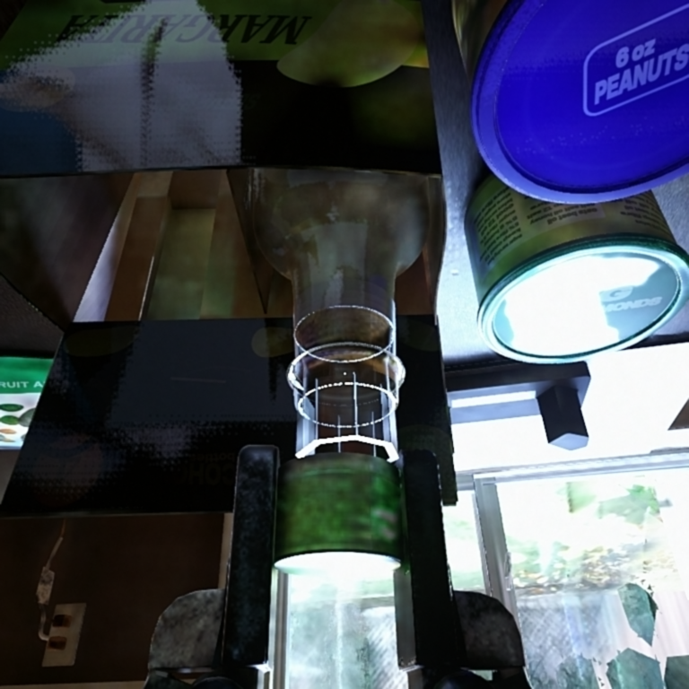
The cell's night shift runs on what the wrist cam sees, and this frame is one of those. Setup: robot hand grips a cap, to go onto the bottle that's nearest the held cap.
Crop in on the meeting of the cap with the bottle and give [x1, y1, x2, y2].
[230, 410, 470, 650]
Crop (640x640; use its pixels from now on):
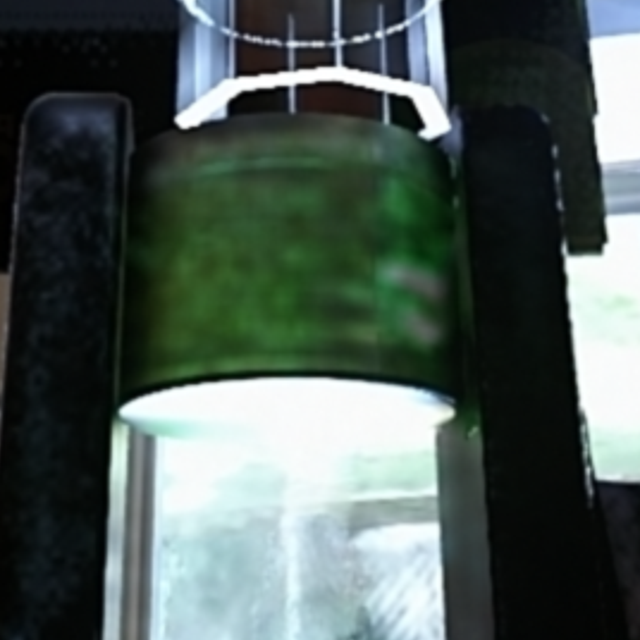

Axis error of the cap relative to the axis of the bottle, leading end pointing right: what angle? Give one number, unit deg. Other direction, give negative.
1

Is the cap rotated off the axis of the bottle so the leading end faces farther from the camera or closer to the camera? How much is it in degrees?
0 deg

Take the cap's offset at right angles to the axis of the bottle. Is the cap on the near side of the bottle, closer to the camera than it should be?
No

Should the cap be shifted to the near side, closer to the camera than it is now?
Yes

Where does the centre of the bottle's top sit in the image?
(314, 123)

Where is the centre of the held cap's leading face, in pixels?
(286, 173)

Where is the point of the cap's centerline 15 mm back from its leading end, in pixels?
(288, 376)

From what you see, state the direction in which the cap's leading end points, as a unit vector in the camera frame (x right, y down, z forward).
[-0.01, -0.84, 0.54]

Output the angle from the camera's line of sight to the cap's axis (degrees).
71 deg

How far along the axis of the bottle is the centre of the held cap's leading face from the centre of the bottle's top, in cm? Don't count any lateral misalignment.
0.21 cm

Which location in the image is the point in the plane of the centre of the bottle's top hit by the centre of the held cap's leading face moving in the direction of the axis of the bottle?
(286, 146)

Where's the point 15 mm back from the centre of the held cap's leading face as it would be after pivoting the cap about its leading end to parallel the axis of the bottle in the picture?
(289, 375)
